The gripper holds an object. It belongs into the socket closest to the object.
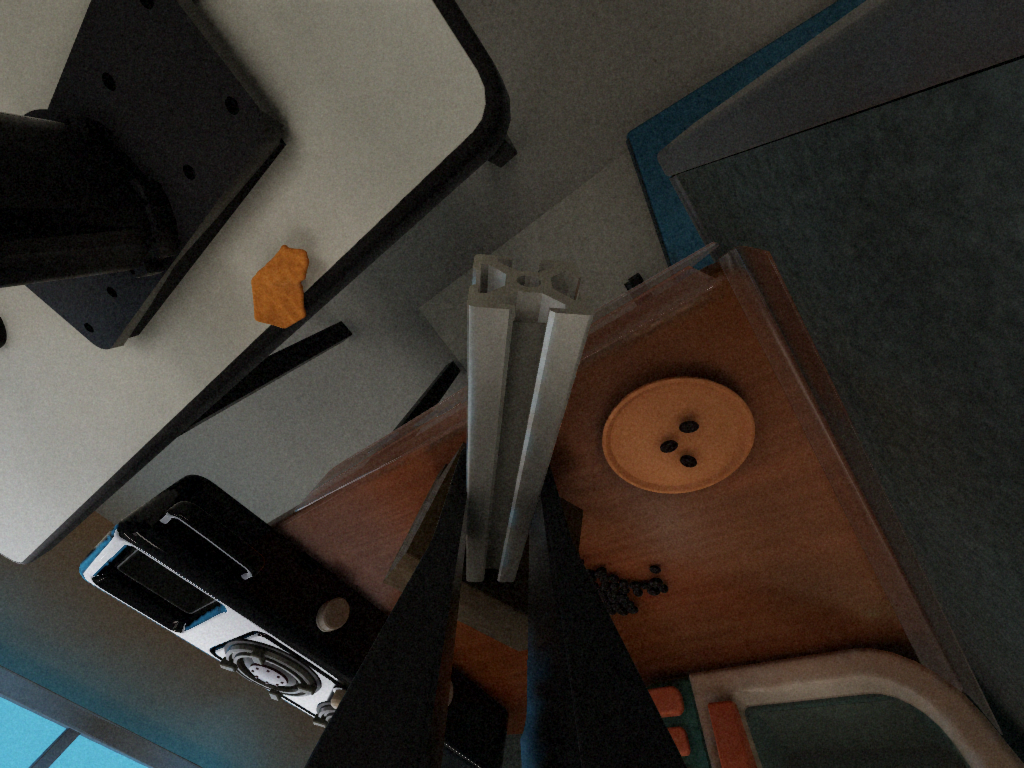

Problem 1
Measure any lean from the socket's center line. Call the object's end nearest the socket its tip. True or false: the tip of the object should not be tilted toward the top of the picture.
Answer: False
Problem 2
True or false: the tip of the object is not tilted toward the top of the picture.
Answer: True
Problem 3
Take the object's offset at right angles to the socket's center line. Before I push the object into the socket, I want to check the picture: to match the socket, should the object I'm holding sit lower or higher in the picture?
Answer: higher
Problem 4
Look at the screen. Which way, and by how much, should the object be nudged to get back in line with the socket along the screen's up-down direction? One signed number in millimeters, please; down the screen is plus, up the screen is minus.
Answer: -4.2 mm
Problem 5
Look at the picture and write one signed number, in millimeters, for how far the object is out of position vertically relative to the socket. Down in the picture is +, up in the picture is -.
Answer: +4.2 mm
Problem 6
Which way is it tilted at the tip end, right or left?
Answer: right
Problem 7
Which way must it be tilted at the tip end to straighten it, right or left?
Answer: left
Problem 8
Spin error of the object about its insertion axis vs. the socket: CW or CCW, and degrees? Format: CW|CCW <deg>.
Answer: CCW 17
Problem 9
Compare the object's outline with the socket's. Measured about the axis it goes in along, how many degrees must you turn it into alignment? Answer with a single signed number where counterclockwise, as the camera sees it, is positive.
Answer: -17 degrees
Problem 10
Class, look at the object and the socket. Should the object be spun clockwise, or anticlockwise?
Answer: clockwise
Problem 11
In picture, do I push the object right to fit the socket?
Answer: Yes
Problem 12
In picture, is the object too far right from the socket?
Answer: No
